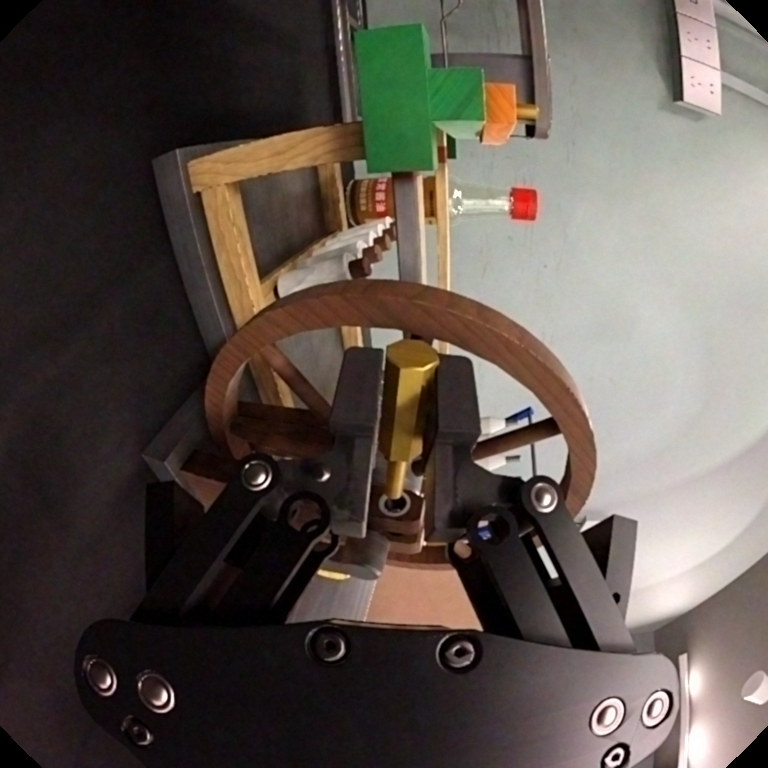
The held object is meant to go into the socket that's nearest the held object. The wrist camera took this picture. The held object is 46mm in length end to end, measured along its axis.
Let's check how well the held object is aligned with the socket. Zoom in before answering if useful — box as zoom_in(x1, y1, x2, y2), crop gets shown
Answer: zoom_in(310, 410, 460, 560)
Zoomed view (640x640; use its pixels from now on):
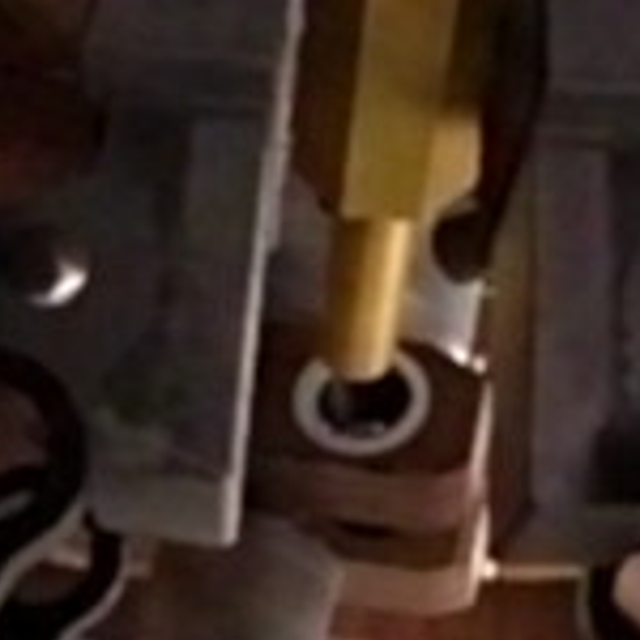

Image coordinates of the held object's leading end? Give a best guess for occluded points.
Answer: (354, 355)

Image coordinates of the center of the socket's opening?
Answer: (361, 398)

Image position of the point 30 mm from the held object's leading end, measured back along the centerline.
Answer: (401, 20)

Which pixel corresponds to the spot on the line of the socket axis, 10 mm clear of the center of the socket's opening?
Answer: (347, 310)

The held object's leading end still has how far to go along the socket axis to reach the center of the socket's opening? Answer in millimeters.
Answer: 5.1 mm

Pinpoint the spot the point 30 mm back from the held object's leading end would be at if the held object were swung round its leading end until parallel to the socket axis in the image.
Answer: (301, 12)

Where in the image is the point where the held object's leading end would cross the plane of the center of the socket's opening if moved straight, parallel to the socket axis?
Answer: (361, 398)

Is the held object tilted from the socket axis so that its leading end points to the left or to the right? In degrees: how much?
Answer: left, 9 degrees

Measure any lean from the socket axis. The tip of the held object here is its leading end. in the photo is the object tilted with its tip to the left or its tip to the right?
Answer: left

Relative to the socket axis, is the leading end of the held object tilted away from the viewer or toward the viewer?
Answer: away

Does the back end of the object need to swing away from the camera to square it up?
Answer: Yes
